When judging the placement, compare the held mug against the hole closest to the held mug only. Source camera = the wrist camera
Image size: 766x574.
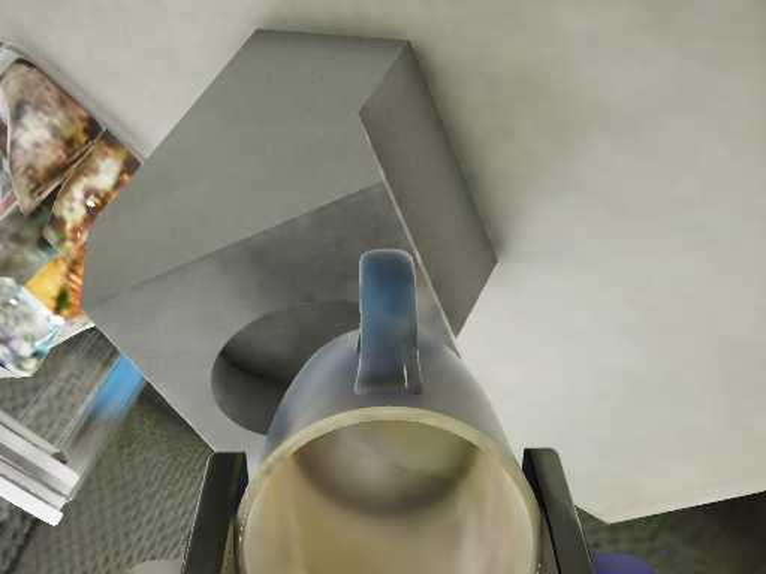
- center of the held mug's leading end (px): (384, 416)
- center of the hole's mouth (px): (314, 375)
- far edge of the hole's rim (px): (330, 434)
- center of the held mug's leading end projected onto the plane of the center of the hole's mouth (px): (370, 365)
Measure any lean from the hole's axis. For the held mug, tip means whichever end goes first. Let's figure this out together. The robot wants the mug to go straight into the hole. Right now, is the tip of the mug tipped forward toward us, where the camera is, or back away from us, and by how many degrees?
Back away from us, 30 degrees.
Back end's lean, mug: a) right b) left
b
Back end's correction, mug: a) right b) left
a
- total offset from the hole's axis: 17 mm
